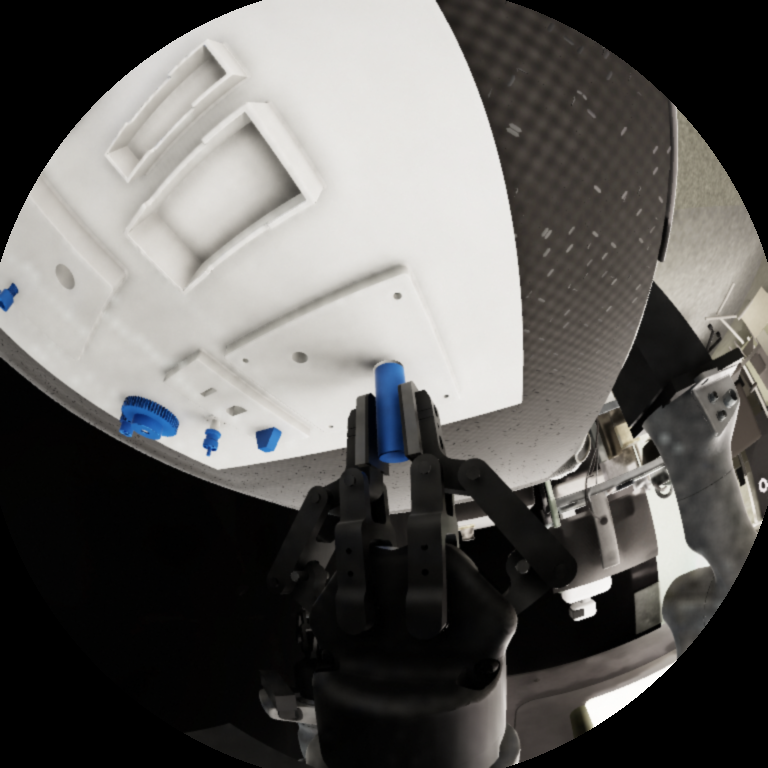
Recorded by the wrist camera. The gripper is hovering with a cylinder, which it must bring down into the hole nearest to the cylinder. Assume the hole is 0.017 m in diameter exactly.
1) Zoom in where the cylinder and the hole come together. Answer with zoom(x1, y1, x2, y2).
zoom(350, 350, 490, 490)
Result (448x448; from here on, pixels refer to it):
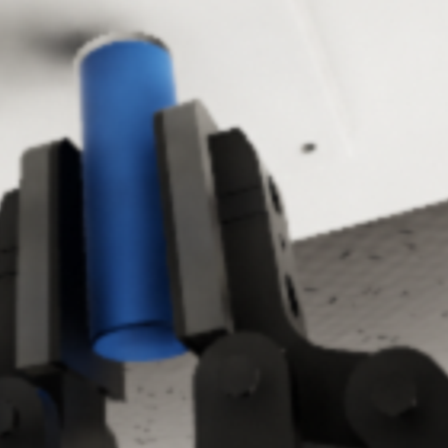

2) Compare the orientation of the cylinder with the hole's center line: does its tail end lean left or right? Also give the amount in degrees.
0°

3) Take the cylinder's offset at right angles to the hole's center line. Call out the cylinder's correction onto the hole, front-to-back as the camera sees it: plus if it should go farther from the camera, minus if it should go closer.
+3.9 mm

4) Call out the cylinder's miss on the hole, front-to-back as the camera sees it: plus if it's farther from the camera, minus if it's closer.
-3.9 mm
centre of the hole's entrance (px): (122, 64)
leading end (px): (125, 68)
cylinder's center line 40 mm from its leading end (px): (142, 286)
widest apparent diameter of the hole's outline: 98 px
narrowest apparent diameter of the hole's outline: 60 px
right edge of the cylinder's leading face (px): (173, 64)
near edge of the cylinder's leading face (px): (123, 38)
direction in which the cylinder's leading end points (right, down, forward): [-0.05, -0.82, 0.57]
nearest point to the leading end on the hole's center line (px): (124, 82)
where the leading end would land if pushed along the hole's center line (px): (124, 49)
